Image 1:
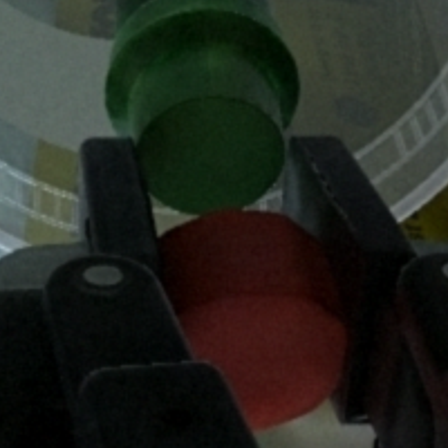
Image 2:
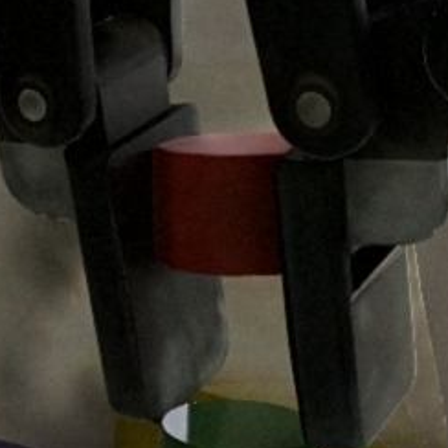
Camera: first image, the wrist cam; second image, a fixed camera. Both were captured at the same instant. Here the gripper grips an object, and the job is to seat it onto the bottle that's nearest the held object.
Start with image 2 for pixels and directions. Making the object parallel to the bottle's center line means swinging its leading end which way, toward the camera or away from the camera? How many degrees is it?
Away, 1°
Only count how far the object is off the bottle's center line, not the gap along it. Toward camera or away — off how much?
3.1 mm away from the camera.
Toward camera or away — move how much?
3.1 mm toward the camera.
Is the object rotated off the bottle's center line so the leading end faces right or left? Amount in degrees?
Right, 5°
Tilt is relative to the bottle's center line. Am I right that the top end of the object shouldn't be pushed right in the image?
No
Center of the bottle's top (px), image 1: x=209, y=159
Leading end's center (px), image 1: x=229, y=281
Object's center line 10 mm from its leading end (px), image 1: x=243, y=338
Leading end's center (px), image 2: x=251, y=256
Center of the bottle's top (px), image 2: x=240, y=424
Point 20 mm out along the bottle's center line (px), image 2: x=249, y=270
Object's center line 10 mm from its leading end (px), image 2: x=249, y=177
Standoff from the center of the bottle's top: 21.0 mm
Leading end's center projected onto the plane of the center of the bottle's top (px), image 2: x=242, y=416
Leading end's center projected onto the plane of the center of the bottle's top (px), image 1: x=216, y=176
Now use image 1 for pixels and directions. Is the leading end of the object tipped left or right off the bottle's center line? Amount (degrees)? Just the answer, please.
Left, 5°
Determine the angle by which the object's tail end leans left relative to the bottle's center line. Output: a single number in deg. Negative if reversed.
-5
